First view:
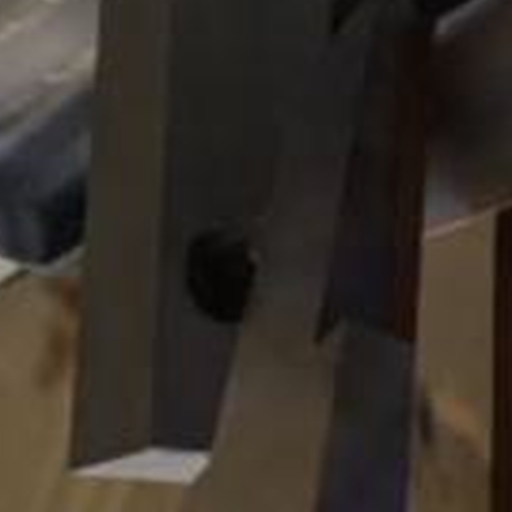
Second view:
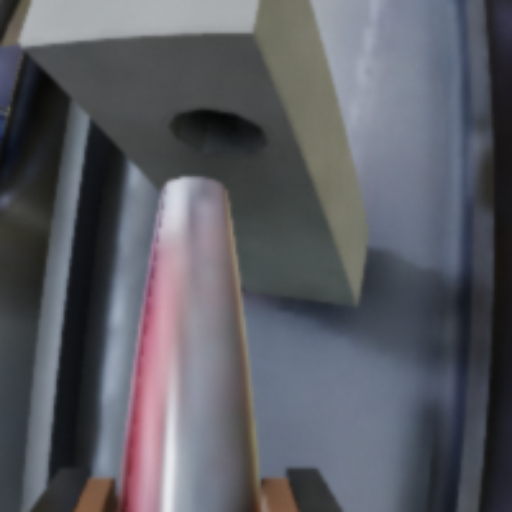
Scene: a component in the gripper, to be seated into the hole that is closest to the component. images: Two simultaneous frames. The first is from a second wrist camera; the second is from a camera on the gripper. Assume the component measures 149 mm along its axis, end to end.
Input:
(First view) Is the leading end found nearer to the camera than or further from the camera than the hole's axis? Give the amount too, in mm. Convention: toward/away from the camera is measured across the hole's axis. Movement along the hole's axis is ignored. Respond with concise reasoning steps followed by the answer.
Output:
The first view: leading end at (277, 246), hole at (227, 273)
The second view: leading end at (194, 190), hole at (218, 134)
Let g be the gap along the axis, d the offset away from the first view's camera, and s the offset downward in the first view
s ≈ -0.8 mm
In the first view it looks 6.6 mm out along the axis: 0.59 g + 0.81 d = 6.6
In the second view it looks 7.4 mm out along the axis: 0.9 g + 0.32 d - 0.29 s = 7.4
Solving: g = 6.8 mm, d = 3.2 mm
=> further, 3.2 mm
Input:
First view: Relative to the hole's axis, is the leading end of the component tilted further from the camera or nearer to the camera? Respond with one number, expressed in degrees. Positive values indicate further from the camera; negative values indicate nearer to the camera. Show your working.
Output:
If it were straight, the component would be seen about 38° from end-on
It's seen about 30° from end-on
Its rear end leans 38 - 30 = 8° nearer to the camera, so its leading end points further from the camera
=> 8
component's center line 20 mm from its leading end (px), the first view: (356, 198)
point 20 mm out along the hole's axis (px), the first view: (327, 234)
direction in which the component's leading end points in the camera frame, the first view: [-0.55, 0.36, 0.75]
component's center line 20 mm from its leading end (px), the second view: (192, 349)
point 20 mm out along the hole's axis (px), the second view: (187, 288)
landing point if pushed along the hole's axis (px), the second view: (204, 141)
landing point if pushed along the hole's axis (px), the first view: (244, 259)
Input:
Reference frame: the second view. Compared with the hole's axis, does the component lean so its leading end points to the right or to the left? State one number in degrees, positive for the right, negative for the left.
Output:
-9
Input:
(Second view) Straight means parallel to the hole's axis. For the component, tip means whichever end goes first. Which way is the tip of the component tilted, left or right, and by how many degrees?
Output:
Left, 9 degrees
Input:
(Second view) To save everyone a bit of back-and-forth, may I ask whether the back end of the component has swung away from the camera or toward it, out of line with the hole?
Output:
Toward
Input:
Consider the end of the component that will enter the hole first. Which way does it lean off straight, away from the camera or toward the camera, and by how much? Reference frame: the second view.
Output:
Away from the camera, 3°
